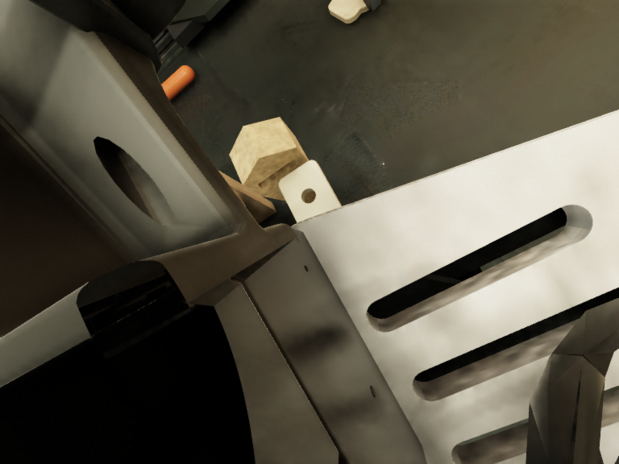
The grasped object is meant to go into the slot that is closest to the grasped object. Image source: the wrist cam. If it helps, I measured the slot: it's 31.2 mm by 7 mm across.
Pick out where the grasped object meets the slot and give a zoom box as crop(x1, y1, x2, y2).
crop(240, 110, 370, 240)
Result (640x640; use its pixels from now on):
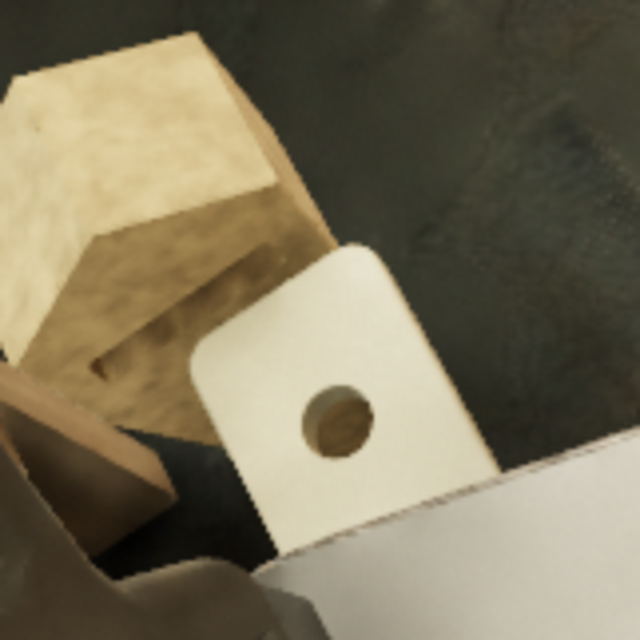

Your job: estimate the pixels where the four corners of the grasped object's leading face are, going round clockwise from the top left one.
[184, 343], [353, 233], [367, 252], [203, 357]

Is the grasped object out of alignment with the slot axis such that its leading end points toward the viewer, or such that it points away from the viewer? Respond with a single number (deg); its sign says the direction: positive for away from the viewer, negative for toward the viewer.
-4

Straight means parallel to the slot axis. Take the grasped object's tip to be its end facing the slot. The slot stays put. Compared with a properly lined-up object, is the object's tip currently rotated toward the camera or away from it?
The tip is rotated 4° toward the camera.

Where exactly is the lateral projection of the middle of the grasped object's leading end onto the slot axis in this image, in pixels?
[199, 340]

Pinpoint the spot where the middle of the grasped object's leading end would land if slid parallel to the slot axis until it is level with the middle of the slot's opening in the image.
[262, 271]

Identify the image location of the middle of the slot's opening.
[186, 314]

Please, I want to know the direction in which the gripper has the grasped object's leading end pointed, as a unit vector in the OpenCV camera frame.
[-0.44, -0.86, 0.27]

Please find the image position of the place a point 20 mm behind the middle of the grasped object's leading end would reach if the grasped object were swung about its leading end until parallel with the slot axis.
[337, 412]

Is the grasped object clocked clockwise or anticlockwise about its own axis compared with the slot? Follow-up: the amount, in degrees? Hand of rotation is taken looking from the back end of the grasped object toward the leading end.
1° clockwise
